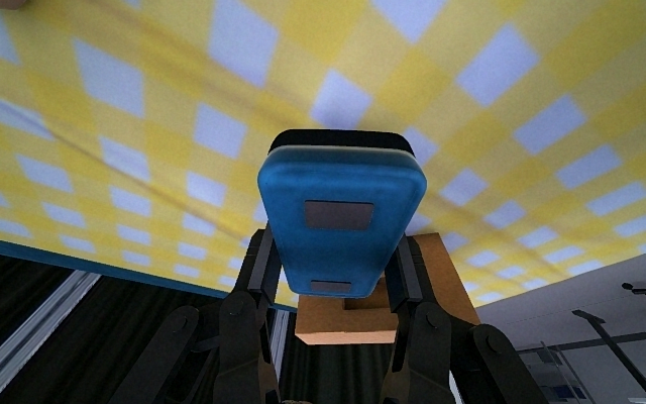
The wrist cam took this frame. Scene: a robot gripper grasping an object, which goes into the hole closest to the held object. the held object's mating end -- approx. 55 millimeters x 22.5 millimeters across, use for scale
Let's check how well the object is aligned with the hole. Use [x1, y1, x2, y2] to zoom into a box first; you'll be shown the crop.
[170, 34, 540, 404]
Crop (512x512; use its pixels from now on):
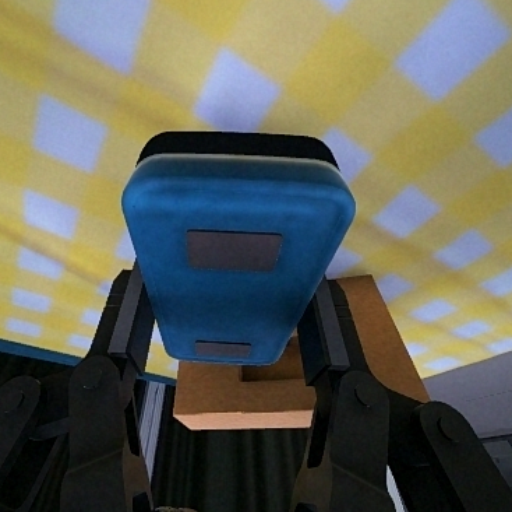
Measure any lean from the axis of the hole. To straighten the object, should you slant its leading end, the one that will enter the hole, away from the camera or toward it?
toward
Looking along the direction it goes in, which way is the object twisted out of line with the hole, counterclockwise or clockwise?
It's twisted 2° clockwise out of line.
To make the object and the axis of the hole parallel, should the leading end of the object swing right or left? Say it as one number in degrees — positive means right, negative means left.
+13
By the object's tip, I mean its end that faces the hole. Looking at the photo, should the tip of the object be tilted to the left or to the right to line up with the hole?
To the right.
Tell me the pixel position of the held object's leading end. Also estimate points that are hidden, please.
[221, 342]
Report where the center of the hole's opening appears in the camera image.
[285, 357]
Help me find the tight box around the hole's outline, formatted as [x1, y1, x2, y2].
[237, 333, 343, 382]
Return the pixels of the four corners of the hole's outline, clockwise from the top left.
[237, 340], [330, 333], [343, 376], [238, 382]
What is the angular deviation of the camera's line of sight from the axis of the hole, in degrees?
21 degrees
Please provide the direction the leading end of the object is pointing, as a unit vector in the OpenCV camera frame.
[-0.01, 0.68, 0.73]
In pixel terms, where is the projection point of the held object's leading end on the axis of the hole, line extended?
[282, 334]
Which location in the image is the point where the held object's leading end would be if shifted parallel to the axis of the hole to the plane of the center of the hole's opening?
[232, 363]
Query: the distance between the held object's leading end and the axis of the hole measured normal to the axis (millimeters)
31.8 mm
